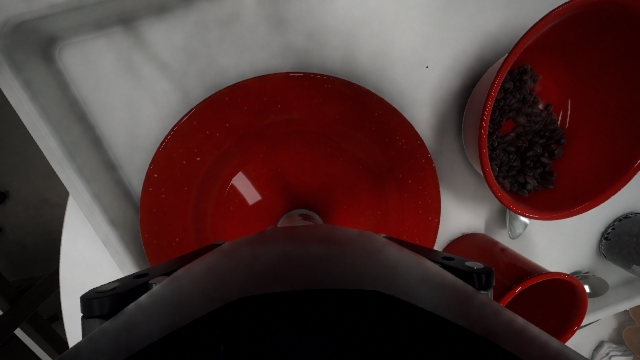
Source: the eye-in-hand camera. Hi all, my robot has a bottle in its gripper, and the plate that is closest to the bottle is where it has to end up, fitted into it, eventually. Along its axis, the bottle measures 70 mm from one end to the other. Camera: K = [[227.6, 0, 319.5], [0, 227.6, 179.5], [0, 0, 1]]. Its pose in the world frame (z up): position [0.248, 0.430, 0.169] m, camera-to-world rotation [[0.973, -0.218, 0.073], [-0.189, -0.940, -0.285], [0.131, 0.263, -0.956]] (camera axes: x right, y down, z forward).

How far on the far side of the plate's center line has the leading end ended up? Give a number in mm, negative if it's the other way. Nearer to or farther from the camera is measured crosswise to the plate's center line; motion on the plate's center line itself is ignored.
+3
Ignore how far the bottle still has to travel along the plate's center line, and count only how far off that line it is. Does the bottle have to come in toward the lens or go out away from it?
in
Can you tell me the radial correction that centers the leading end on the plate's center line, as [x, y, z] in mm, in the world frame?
[2.8, 2.9, 0.0]
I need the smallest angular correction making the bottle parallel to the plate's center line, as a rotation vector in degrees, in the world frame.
[15, -1, 0]
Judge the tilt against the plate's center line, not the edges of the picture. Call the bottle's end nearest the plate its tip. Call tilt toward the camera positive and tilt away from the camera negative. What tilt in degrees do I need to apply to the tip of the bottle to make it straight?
+15.2°
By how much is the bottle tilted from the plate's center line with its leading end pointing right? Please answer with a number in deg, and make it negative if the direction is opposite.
+0.6
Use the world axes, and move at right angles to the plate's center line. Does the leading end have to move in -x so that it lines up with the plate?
no
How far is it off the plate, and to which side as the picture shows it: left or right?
2 mm to the left
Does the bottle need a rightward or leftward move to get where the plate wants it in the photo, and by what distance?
Rightward, 2 mm
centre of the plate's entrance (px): [302, 227]
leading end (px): [300, 233]
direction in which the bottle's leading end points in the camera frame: [-0.10, 0.00, 1.00]
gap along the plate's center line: 6 mm
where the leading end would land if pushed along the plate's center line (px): [300, 230]
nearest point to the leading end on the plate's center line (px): [303, 230]
